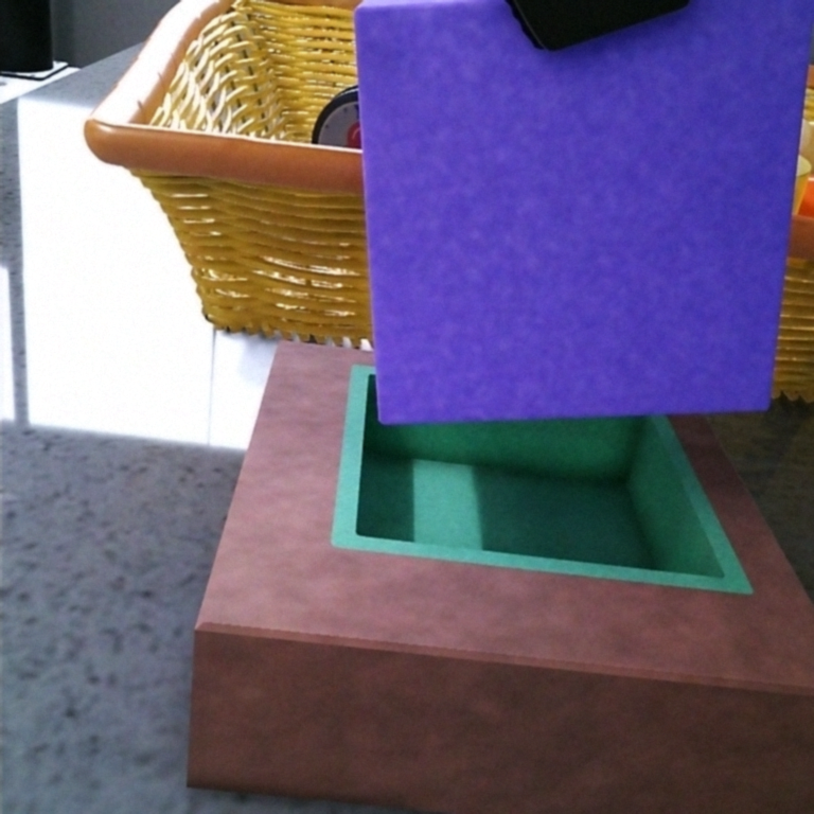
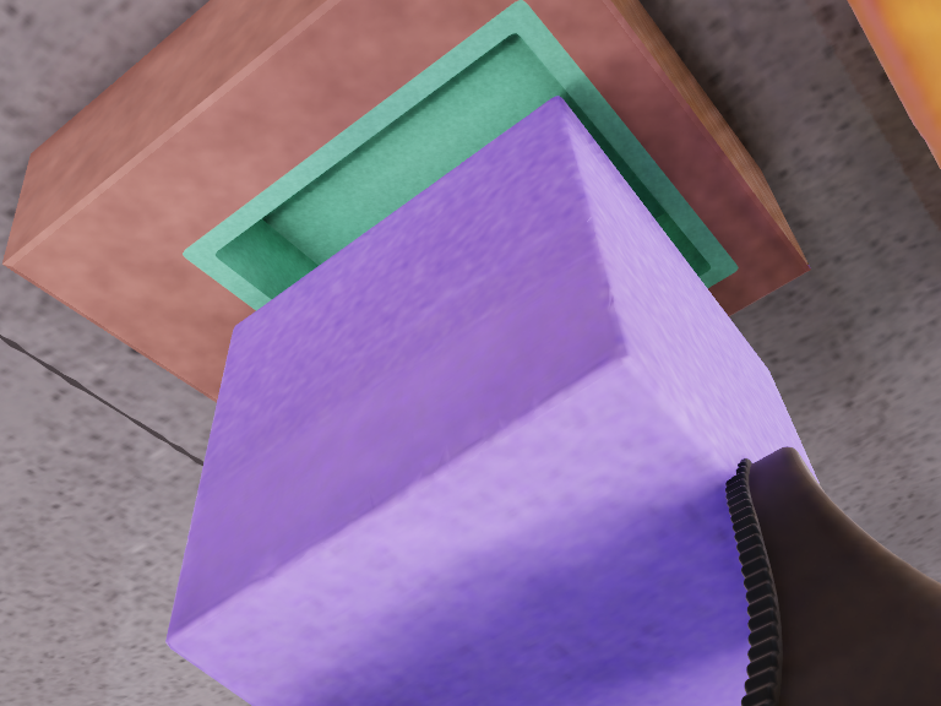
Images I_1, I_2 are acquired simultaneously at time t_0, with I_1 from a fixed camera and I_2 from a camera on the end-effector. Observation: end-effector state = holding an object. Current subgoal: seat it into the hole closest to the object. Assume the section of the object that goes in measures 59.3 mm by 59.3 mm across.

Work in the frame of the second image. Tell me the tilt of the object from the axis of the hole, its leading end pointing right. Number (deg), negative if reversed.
+2
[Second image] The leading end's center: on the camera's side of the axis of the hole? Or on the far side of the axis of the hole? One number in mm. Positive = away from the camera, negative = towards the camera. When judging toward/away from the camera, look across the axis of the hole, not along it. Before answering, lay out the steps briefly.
The second image: leading end at (509, 349), hole at (473, 261)
The first image: leading end at (550, 350), hole at (523, 462)
Let g be the gap along the axis, d the offset away from the second image's camera, and s the offset to the right in the second image
s ≈ 2.9 mm
In the second image it looks 14.1 mm out along the axis: 0.66 g + 0.75 d - 0.01 s = 14.1
In the first image it looks 20.4 mm out along the axis: 0.88 g - 0.14 d + 0.46 s = 20.4
Solving: g = 21.6 mm, d = -0.2 mm
Answer: -0.2
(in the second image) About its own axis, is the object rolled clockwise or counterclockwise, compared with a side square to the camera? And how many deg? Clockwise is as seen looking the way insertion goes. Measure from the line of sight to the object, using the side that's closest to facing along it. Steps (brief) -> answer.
Across its leading end, its midline runs from (361, 444) to (674, 242)
Square to the camera, that would run from (317, 374) to (702, 323)
So it's rolled about 30° counterclockwise
Answer: 30° counterclockwise
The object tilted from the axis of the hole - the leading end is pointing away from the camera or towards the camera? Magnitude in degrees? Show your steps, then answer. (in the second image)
If it were straight, the object would be seen about 46° from end-on
It's seen about 36° from end-on
Its back end leans 46 - 36 = 10° towards the camera, so its leading end points away from the camera
Answer: 10° away
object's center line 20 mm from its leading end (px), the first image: (551, 240)
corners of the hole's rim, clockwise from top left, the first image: (368, 373), (647, 408), (726, 578), (354, 536)
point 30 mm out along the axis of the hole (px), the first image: (556, 312)
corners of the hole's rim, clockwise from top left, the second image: (211, 255), (515, 30), (714, 267), (442, 429)
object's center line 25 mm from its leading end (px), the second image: (523, 456)
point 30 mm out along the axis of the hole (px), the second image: (498, 394)
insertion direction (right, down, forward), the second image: [-0.12, -0.71, 0.69]
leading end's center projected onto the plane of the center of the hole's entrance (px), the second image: (490, 256)
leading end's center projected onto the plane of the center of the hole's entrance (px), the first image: (527, 455)
